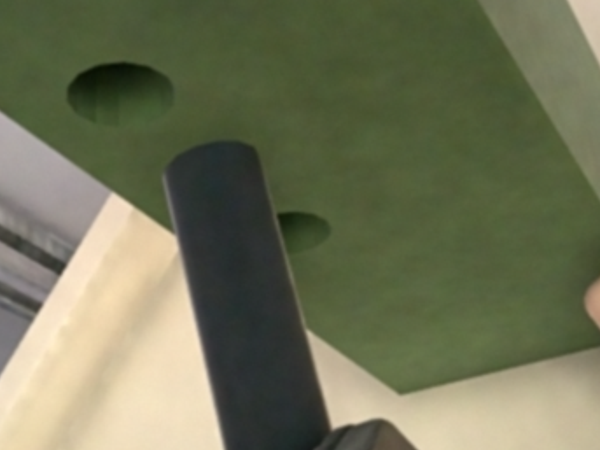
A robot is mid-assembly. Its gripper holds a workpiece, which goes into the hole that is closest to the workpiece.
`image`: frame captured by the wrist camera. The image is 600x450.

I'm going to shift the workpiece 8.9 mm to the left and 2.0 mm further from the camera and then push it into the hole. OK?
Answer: Not yet. Swing the workpiece's rear end 9 degrees to the left and 2 degrees nearer to the camera, pivoting on its leading end. Then make that move, and slide it straight in.

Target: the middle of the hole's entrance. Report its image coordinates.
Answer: (121, 96)

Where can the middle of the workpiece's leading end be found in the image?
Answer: (211, 167)

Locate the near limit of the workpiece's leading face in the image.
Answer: (212, 141)

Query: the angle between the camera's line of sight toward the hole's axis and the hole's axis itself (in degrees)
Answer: 54 degrees

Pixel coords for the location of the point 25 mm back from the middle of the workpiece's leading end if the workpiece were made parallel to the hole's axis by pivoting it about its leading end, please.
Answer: (225, 403)

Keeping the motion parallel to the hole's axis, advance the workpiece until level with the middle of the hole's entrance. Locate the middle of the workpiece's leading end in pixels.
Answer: (206, 81)
